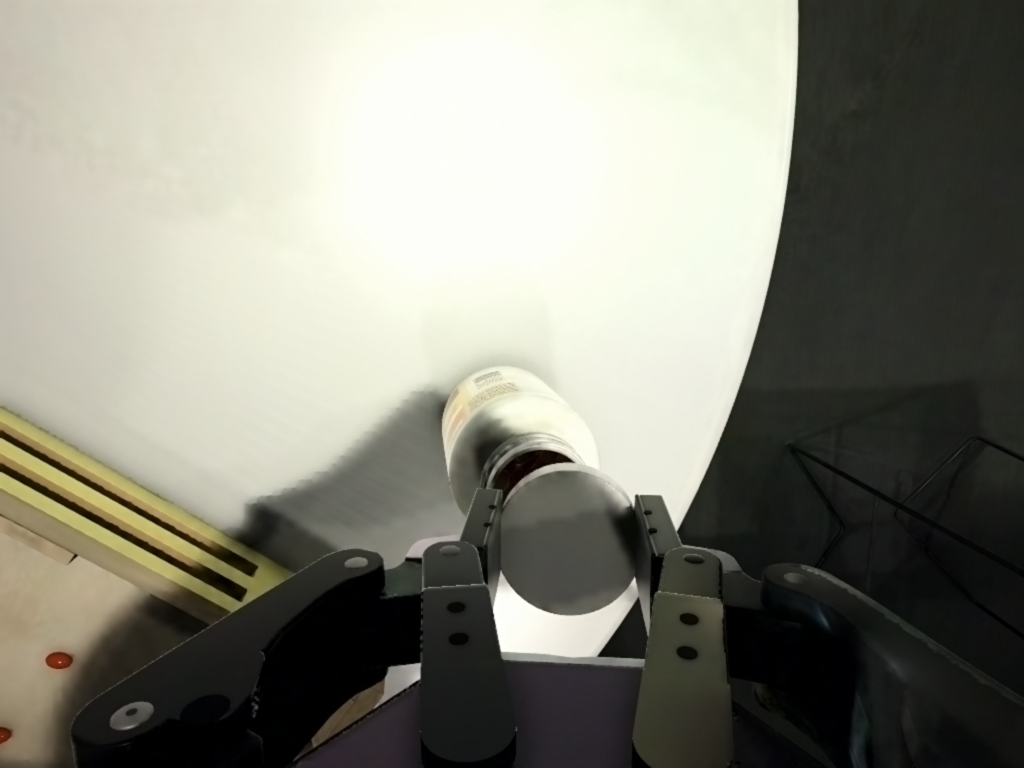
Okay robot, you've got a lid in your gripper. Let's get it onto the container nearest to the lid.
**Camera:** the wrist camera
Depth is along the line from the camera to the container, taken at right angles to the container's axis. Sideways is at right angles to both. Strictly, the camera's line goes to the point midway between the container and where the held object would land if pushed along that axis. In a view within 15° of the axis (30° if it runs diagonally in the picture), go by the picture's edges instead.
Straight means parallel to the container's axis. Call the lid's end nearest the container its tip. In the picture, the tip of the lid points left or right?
right
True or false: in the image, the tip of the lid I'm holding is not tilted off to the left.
True
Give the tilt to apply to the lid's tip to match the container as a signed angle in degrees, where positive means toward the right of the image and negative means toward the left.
-7°
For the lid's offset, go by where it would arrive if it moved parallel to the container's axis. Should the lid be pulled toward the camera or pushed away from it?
pulled
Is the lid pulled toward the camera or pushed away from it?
pushed
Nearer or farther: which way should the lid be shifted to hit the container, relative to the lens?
Nearer
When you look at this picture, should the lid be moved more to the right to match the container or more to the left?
left
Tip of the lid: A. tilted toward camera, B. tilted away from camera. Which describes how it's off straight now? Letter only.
B
